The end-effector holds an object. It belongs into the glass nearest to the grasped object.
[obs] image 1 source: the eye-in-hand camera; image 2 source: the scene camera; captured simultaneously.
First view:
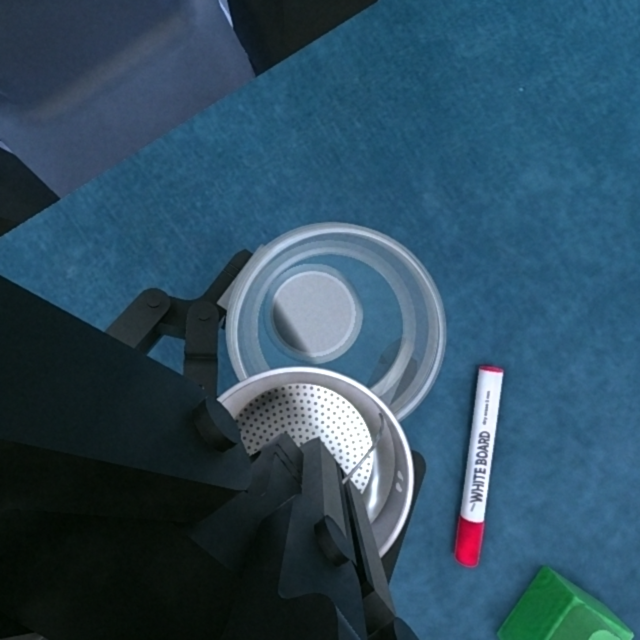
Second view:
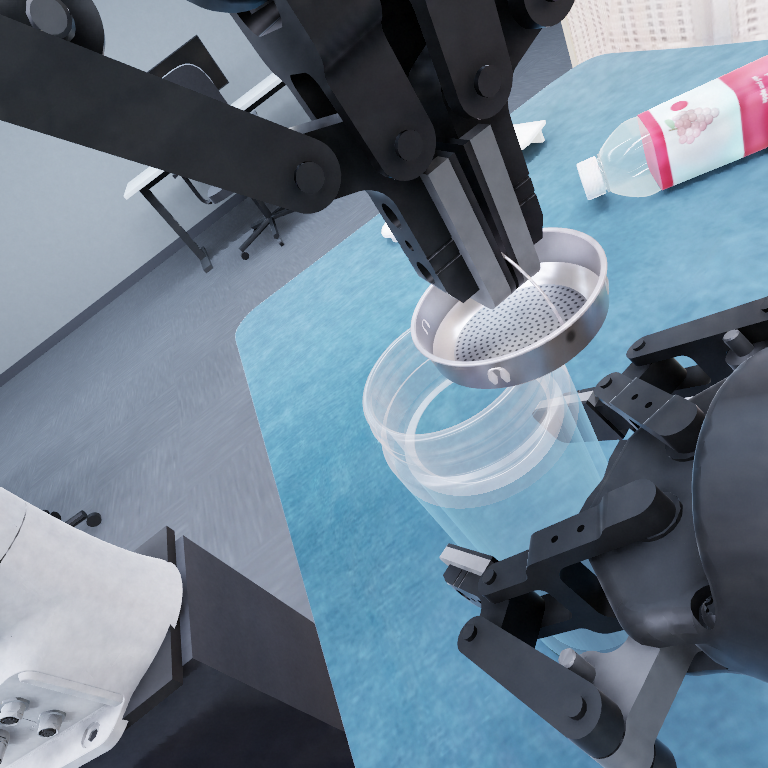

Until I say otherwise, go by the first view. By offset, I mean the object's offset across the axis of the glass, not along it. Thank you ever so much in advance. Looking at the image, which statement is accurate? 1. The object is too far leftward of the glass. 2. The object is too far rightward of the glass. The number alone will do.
1
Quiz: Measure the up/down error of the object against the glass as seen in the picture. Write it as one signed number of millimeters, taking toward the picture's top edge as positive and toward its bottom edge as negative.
-30 mm
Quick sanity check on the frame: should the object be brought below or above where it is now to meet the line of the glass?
Above
